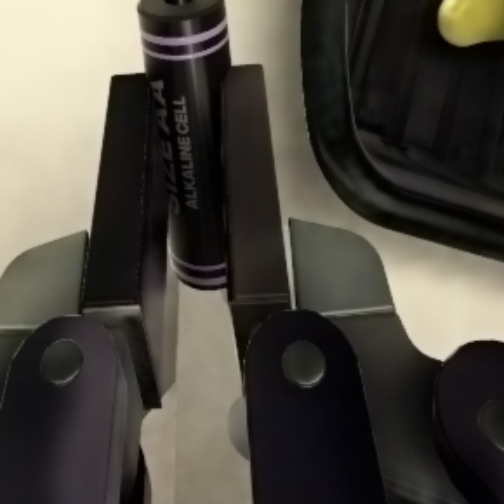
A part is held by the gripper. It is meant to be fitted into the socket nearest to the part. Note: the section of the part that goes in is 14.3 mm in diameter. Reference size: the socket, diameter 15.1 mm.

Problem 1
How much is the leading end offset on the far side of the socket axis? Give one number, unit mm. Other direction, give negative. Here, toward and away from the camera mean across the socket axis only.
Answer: -0.5
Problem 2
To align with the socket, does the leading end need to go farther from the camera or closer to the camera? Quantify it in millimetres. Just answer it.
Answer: Farther, 0.5 mm
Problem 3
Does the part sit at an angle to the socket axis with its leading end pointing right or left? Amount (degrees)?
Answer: Right, 2.8°
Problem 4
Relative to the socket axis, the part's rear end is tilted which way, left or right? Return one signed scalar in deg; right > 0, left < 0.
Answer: -2.8
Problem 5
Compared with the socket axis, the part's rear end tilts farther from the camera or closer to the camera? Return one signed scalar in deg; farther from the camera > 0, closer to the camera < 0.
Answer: -4.6
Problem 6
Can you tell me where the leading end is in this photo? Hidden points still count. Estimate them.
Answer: (211,259)
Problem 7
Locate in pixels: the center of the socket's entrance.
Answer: (268,424)
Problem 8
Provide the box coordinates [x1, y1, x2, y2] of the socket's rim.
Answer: [226, 386, 311, 467]
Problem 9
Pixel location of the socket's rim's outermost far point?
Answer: (265,386)
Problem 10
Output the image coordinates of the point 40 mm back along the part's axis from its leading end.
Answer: (185,50)
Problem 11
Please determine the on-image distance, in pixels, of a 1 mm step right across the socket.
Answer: 5.5
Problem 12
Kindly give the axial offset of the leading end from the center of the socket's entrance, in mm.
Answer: 33.4 mm
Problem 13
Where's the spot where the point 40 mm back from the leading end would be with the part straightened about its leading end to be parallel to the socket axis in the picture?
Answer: (197,41)
